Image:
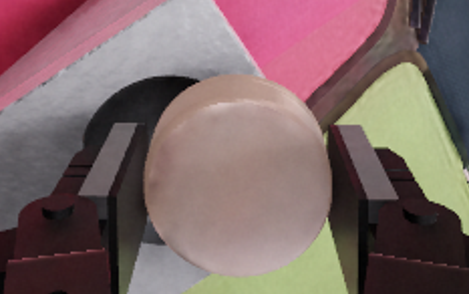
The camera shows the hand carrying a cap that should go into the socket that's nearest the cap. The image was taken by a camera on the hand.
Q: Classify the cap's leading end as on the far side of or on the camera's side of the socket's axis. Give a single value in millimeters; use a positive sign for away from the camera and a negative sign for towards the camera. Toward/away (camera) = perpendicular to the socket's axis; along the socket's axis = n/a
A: -0.1

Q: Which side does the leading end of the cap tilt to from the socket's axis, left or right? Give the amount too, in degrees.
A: Right, 7°

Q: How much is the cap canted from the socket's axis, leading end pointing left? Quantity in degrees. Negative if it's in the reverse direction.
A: -7

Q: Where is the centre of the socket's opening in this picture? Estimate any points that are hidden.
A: (168, 161)

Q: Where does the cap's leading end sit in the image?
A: (237, 158)

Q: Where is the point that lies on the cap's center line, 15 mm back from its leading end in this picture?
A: (237, 188)

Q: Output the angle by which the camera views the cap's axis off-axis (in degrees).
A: 24°

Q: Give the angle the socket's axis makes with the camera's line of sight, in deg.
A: 23°

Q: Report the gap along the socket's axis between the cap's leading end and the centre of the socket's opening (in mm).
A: 5.3 mm

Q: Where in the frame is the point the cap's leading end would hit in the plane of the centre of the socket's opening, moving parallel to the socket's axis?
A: (235, 149)
